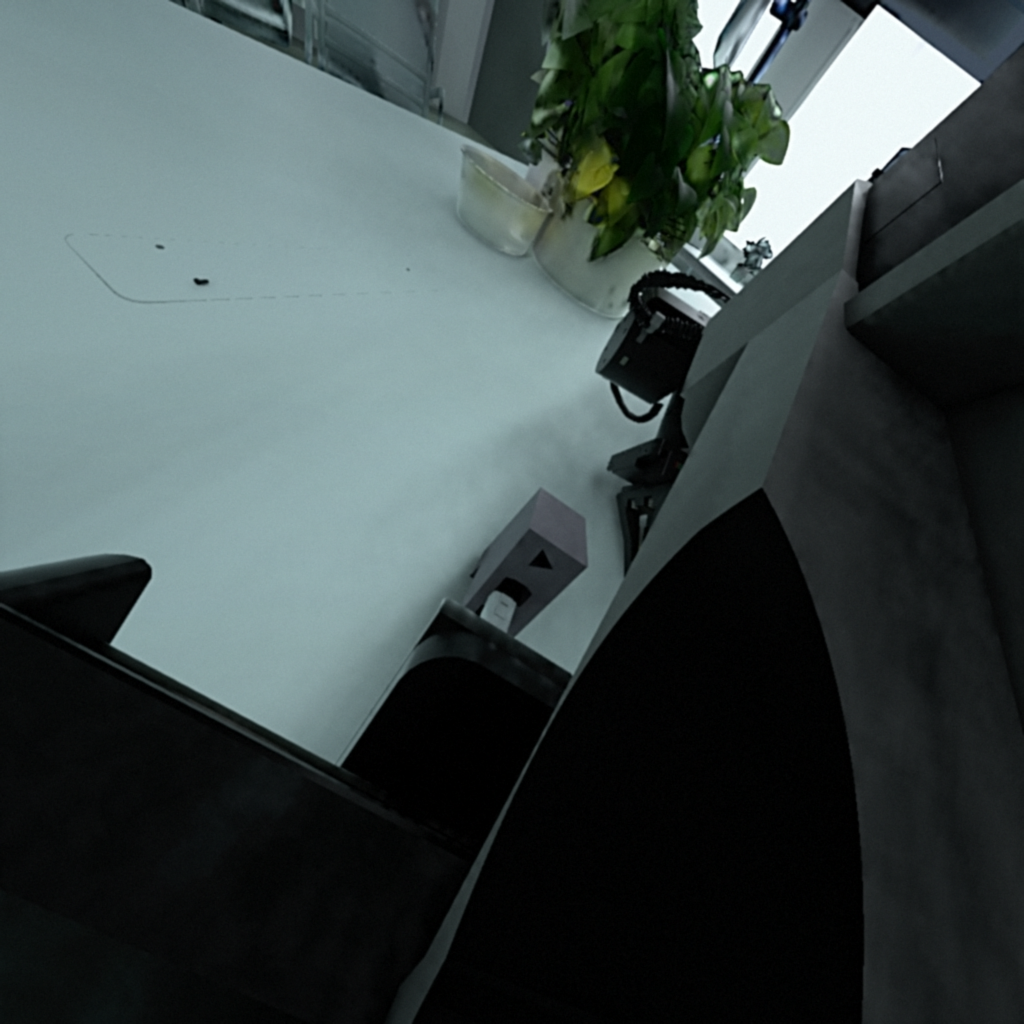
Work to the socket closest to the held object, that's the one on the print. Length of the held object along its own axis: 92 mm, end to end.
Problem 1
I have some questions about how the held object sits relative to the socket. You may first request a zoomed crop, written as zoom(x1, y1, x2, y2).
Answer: zoom(450, 530, 550, 630)
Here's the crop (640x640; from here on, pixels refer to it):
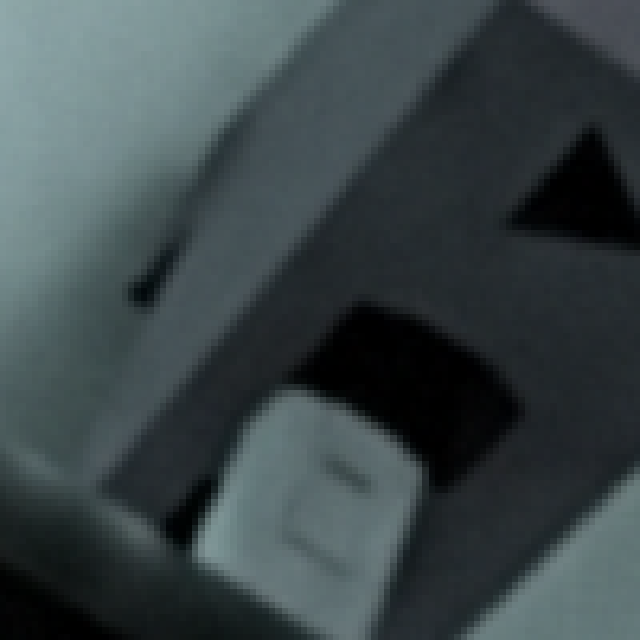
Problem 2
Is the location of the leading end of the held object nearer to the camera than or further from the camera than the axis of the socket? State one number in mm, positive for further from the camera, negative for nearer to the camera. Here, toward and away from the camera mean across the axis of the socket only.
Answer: 2.9
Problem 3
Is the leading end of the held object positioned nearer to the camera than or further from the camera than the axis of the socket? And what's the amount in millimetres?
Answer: 2.9 mm further
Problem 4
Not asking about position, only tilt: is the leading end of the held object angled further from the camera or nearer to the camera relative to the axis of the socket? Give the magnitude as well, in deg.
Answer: 12.3° nearer
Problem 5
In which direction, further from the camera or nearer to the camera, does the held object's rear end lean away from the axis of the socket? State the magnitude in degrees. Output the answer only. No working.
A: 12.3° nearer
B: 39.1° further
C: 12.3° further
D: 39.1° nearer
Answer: C
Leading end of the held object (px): [338, 449]
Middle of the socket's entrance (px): [407, 395]
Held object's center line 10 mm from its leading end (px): [287, 580]
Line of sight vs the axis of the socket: 41.4°
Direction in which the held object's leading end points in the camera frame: [0.29, -0.58, 0.76]
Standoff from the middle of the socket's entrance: 3.6 mm
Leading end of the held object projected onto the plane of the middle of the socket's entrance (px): [349, 412]
